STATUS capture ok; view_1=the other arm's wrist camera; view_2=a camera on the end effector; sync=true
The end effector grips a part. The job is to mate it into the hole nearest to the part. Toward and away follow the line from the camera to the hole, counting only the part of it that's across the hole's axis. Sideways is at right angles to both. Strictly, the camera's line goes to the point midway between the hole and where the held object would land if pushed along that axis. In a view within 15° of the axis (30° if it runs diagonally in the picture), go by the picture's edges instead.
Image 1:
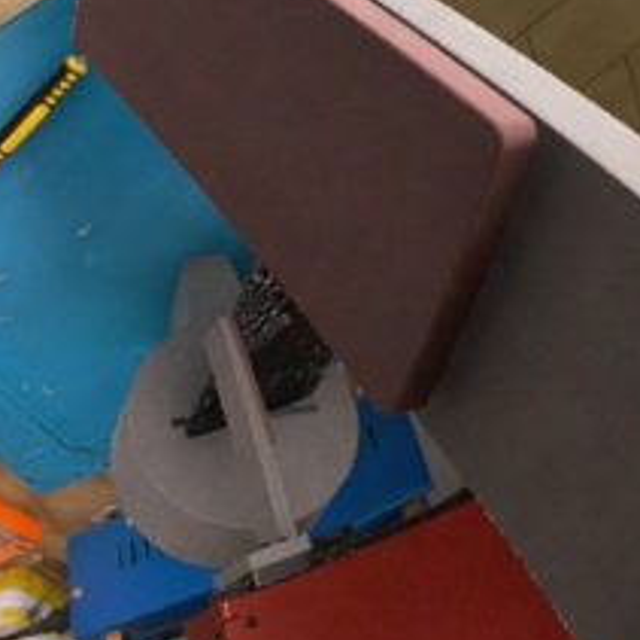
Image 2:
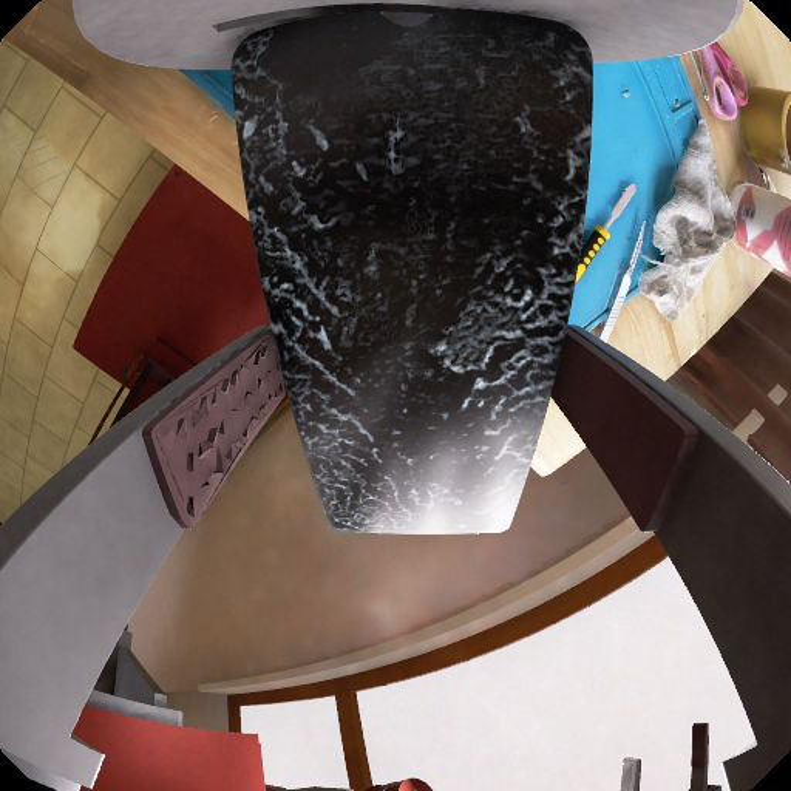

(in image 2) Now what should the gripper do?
Twist the part 13° clockwise, as seen from its tail end. Shift the part 2.0 mm further from the camera. Then slide it straight in.
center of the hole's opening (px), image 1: [245, 415]
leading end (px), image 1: [248, 417]
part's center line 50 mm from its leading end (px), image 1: [278, 355]
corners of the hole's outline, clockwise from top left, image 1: [170, 418], [315, 402], [318, 411], [171, 428]
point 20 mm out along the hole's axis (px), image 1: [257, 391]
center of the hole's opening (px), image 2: [410, 8]
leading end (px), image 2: [409, 9]
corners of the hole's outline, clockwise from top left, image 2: [211, 25], [580, 35], [568, 39], [218, 32]
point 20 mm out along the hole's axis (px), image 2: [414, 92]
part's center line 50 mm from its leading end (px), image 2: [417, 236]
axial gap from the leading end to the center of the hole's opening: 1.1 mm
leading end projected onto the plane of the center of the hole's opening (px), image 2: [408, 5]
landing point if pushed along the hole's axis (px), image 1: [247, 419]
